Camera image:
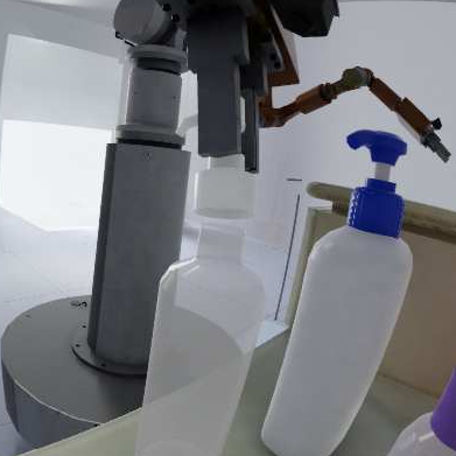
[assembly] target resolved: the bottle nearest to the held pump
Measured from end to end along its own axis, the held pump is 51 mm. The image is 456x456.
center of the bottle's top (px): (218, 260)
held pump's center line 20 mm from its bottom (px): (225, 167)
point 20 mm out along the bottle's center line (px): (225, 211)
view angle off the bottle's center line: 75°
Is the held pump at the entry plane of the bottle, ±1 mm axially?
no
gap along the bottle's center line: 18.6 mm
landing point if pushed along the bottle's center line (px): (217, 259)
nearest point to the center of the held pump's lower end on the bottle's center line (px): (225, 215)
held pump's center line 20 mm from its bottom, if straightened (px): (231, 164)
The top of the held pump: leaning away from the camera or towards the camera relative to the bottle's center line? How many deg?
away, 19°
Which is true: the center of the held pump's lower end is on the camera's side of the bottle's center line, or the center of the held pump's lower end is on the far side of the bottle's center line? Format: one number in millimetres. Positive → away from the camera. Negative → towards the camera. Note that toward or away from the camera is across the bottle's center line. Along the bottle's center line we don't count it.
0.6
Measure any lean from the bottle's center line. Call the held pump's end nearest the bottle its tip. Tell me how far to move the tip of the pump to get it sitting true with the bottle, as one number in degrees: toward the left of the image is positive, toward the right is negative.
7°
